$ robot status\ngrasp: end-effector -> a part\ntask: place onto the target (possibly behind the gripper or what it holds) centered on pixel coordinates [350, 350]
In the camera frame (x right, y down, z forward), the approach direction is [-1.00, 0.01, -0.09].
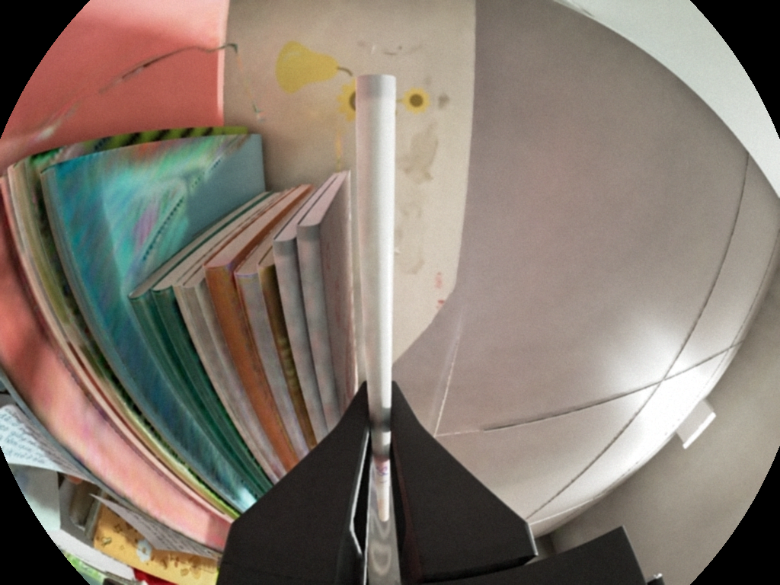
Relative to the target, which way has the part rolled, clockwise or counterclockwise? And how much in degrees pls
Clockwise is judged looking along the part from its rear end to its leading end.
3 deg counterclockwise
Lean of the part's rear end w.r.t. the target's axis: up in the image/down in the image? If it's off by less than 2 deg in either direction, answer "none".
none
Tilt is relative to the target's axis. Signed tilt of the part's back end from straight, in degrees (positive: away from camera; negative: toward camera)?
-3°
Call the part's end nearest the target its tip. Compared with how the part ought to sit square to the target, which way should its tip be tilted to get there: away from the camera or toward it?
Toward it
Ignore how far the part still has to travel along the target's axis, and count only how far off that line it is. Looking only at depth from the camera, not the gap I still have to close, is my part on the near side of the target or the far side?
It's on the near side.
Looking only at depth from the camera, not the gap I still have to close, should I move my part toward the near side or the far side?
Toward the far side.
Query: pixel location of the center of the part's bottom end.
[374, 321]
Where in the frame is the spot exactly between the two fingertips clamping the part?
[379, 392]
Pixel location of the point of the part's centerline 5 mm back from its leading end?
[383, 321]
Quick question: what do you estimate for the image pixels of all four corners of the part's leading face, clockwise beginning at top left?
[354, 75], [375, 118], [378, 357], [379, 520]
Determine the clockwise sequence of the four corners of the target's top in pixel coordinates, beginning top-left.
[351, 169], [357, 377], [359, 518], [321, 223]
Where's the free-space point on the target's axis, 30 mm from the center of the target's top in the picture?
[395, 349]
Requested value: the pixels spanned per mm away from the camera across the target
0.1
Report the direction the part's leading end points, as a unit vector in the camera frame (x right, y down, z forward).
[-1.00, 0.01, -0.03]
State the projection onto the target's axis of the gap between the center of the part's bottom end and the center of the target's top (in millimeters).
16
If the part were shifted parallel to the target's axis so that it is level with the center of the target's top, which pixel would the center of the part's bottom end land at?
[346, 322]
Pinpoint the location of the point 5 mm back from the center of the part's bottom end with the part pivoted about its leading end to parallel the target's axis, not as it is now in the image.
[383, 321]
